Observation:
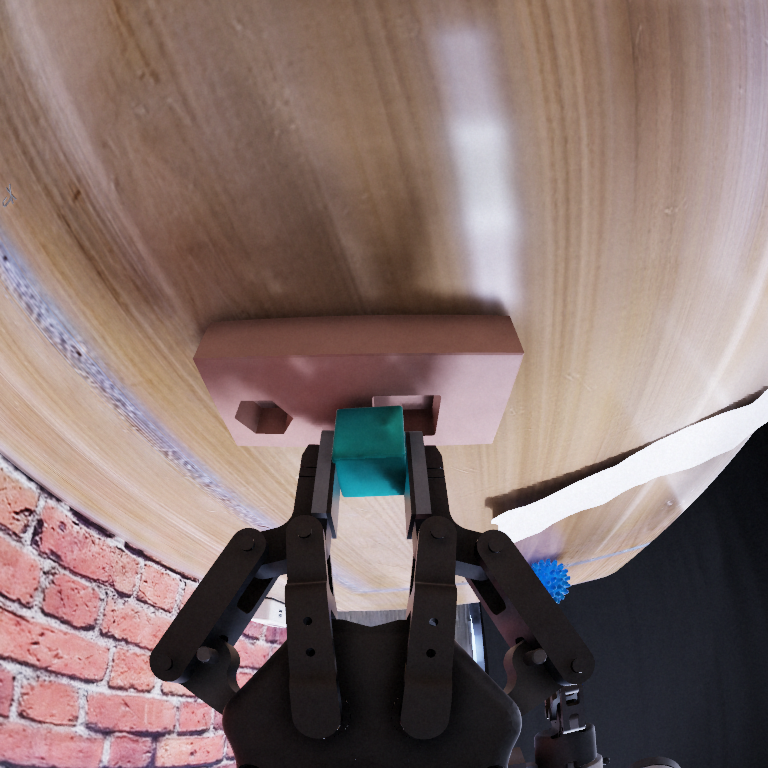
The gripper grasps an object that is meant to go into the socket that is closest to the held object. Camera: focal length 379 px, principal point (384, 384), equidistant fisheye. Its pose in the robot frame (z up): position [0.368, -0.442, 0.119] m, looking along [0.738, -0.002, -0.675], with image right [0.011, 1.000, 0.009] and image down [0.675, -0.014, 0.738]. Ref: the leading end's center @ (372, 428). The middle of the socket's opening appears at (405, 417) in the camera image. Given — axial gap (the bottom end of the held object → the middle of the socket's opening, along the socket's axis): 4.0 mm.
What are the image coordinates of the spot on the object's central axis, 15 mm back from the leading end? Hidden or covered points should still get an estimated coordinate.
(371, 456)
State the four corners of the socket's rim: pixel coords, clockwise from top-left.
(371, 396), (441, 395), (435, 435), (374, 436)
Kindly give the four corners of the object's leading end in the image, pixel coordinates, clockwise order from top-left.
(336, 407), (402, 403), (404, 446), (345, 449)
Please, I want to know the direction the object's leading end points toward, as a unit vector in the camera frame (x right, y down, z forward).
[-0.01, -0.66, 0.75]
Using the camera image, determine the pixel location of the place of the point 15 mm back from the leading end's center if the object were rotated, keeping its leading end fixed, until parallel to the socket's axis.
(371, 459)
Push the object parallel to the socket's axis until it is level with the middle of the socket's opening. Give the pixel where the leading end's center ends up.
(372, 420)
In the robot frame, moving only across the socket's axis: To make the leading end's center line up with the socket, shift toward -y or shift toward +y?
+y
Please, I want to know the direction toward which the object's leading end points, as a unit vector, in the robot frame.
[0.11, 0.00, -0.99]
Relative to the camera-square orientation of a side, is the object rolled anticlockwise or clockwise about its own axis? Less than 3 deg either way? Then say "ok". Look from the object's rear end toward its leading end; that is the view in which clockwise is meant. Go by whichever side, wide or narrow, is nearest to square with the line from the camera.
anticlockwise
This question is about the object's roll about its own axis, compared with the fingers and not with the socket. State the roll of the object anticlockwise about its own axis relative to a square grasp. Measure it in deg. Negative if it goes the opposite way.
5.2
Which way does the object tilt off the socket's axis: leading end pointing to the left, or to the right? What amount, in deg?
0.1 deg left
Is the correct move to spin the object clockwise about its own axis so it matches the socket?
yes
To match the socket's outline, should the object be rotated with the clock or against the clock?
with
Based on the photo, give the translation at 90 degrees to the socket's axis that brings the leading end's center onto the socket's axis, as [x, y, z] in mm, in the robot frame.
[-1.9, 14.2, 0.0]
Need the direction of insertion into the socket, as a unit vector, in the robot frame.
[0.00, 0.00, -1.00]
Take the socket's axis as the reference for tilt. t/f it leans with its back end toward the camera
true
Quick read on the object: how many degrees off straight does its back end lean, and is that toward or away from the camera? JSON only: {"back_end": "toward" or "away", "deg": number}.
{"back_end": "toward", "deg": 6.2}
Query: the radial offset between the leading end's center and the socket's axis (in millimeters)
14.3
